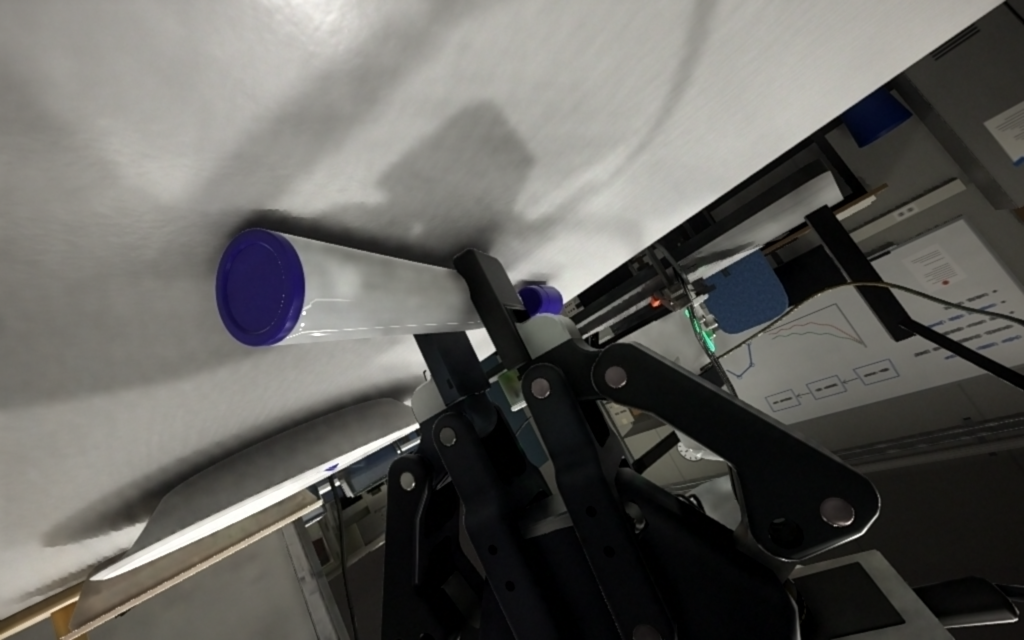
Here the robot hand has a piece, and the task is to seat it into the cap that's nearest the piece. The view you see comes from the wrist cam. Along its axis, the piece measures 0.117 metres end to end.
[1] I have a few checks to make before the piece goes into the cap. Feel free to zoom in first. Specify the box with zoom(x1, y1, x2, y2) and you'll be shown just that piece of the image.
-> zoom(480, 260, 580, 360)
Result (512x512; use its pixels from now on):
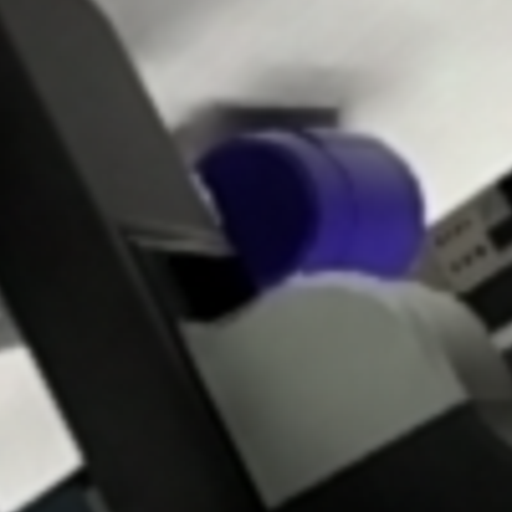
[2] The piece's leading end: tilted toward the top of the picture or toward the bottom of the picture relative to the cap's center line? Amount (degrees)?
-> Hard to tell from this view: probably between 20.0° up and 18.0° down. A closer look or another angle would help.
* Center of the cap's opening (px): [247, 213]
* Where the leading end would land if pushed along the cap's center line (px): [273, 238]
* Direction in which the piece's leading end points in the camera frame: [0.38, -0.01, 0.92]
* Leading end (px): [213, 237]
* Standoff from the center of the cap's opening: 1.50 cm
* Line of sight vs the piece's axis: 21.2°
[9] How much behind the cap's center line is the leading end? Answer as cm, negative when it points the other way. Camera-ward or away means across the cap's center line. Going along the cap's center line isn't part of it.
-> -0.27
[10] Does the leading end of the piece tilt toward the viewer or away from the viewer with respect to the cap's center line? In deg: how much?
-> Unclear from this view: somewhere between 24.0° toward and 14.0° away. A closer look or another angle would help.
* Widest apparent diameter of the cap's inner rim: 133 px
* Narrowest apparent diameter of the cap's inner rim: 124 px
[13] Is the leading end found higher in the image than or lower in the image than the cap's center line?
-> Lower
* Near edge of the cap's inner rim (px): [310, 215]
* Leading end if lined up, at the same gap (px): [185, 211]
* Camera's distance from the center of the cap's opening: 18.3 cm
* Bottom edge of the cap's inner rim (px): [245, 280]
